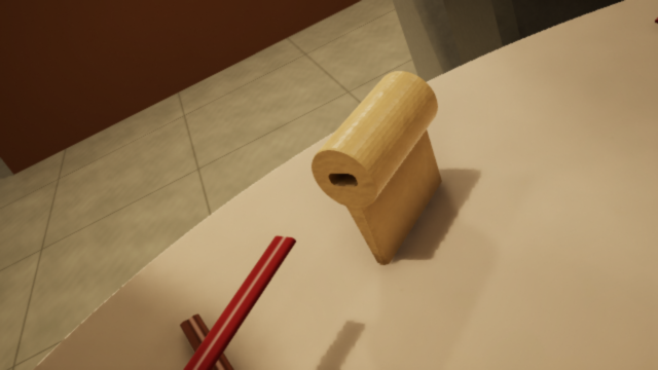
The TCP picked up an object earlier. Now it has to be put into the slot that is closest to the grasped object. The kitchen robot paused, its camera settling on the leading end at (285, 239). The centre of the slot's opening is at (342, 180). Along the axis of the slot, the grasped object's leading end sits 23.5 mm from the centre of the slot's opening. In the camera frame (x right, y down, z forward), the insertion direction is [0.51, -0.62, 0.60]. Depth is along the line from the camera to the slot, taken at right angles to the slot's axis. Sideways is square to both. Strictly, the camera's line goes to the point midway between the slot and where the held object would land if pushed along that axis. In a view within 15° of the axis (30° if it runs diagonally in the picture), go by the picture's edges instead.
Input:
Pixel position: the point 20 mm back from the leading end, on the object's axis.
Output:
(235, 313)

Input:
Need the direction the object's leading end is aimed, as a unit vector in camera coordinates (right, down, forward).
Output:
[0.47, -0.70, 0.54]

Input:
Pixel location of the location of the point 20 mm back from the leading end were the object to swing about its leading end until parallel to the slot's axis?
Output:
(230, 306)

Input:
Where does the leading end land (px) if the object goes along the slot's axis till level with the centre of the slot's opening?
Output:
(338, 173)

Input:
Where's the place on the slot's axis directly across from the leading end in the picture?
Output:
(290, 245)

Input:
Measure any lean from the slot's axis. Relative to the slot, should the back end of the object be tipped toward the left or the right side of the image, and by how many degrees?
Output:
Toward the left side, 4.7 degrees

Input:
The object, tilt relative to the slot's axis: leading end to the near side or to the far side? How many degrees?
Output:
near side, 3.7°

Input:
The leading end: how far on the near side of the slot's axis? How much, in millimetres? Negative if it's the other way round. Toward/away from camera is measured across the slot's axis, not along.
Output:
0.9
